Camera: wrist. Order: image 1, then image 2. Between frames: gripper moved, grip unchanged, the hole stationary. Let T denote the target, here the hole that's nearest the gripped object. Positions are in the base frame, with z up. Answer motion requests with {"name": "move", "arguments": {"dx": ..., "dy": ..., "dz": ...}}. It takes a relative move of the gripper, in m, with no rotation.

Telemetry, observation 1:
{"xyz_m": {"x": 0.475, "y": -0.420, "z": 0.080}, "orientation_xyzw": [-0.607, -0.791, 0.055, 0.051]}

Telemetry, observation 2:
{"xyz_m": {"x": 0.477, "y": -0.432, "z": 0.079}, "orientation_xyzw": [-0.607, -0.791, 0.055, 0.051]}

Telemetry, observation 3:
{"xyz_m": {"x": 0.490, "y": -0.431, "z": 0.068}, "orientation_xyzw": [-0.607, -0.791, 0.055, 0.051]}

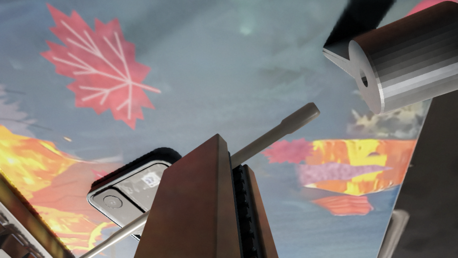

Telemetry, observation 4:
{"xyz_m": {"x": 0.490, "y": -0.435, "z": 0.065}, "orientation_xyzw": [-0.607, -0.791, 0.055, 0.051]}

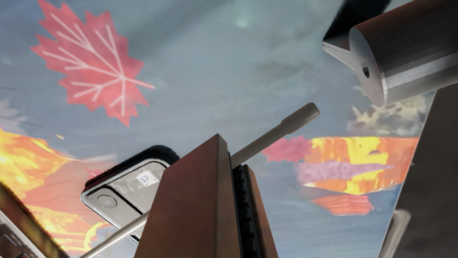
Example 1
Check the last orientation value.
[-0.607, -0.791, 0.055, 0.051]
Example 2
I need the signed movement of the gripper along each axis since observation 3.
{"x": 0.000, "y": -0.004, "z": -0.003}
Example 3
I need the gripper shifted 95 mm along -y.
{"name": "move", "arguments": {"dx": 0.000, "dy": -0.095, "dz": 0.000}}
